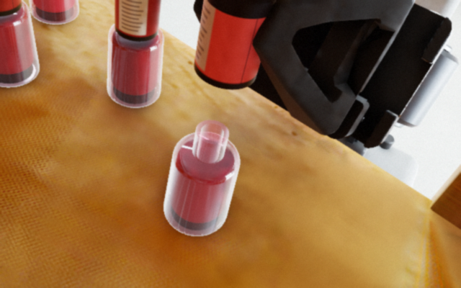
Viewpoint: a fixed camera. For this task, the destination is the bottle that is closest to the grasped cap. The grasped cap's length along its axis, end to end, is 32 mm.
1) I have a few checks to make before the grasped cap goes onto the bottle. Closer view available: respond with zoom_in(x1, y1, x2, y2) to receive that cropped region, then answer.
zoom_in(110, 0, 340, 230)
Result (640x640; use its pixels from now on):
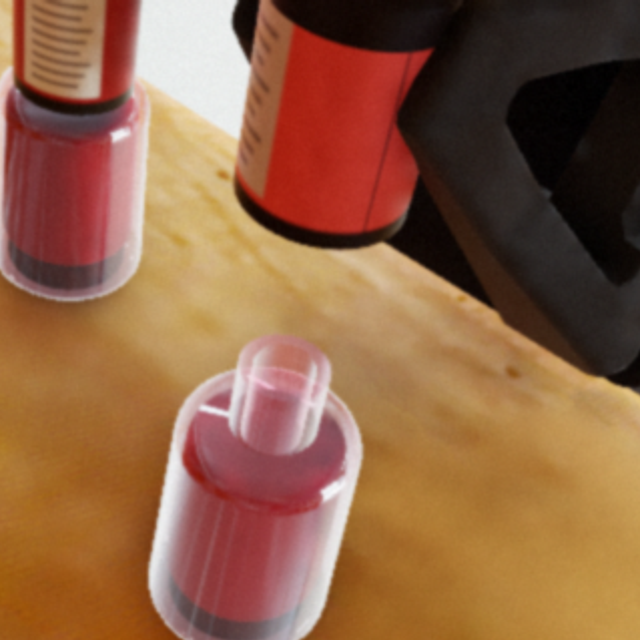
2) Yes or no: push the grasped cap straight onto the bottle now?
Yes. It's lined up and straight, so slide it straight on.
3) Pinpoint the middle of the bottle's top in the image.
[285, 366]
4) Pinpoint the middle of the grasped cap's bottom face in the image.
[320, 193]
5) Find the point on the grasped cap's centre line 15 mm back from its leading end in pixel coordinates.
[344, 88]
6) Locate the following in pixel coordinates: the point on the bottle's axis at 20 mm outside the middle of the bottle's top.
[309, 258]
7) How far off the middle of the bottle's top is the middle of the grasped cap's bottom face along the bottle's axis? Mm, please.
30.1 mm
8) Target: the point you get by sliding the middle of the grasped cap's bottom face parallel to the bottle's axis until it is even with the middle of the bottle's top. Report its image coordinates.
[283, 364]
